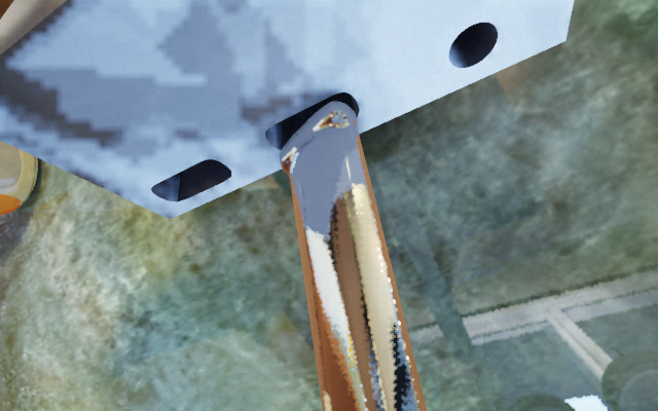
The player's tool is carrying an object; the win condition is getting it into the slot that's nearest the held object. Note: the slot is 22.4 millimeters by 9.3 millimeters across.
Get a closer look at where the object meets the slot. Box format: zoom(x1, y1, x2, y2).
zoom(130, 11, 530, 411)
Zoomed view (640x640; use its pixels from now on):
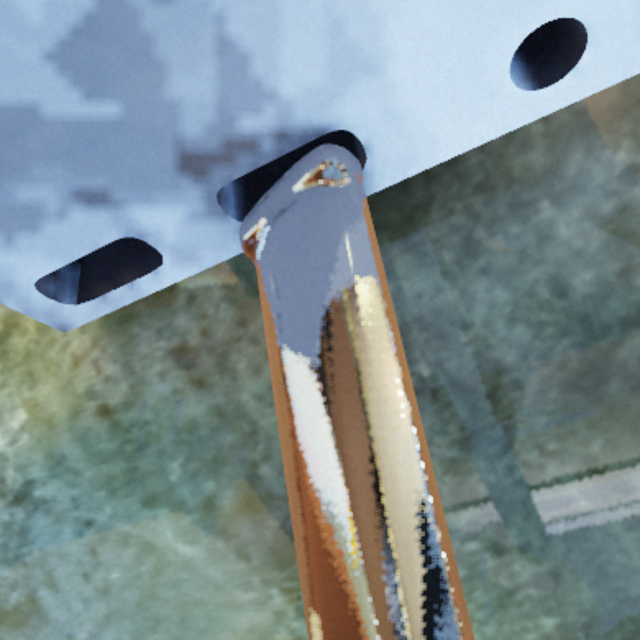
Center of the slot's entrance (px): [291, 180]
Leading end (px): [294, 189]
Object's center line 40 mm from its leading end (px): [346, 477]
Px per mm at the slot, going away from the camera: 5.3
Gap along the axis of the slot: 1.9 mm
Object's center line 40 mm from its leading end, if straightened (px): [347, 479]
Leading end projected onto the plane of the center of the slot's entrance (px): [292, 179]
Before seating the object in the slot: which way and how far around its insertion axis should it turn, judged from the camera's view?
clockwise 22°
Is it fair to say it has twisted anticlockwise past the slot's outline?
Yes
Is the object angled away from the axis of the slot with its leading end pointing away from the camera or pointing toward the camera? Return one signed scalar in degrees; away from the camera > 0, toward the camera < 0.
1
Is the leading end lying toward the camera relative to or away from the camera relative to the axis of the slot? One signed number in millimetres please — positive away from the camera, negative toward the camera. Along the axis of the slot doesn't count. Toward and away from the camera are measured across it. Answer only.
-0.2
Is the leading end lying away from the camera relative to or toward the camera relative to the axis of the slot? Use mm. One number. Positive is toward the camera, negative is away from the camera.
0.2
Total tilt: 1°
